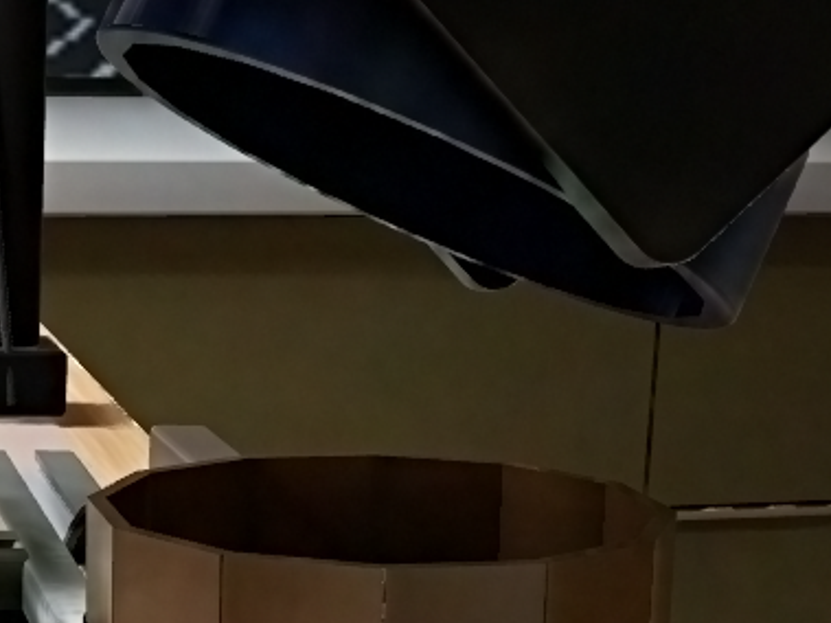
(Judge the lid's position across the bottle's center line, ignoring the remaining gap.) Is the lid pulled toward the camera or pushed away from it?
pulled

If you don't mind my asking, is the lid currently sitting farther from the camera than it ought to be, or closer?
closer

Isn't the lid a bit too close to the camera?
Yes

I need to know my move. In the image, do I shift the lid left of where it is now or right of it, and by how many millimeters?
Left of it, 1.1 mm

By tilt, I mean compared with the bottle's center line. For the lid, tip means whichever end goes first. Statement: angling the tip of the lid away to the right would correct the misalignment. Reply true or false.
true

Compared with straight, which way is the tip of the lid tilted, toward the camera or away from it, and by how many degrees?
Toward the camera, 13°
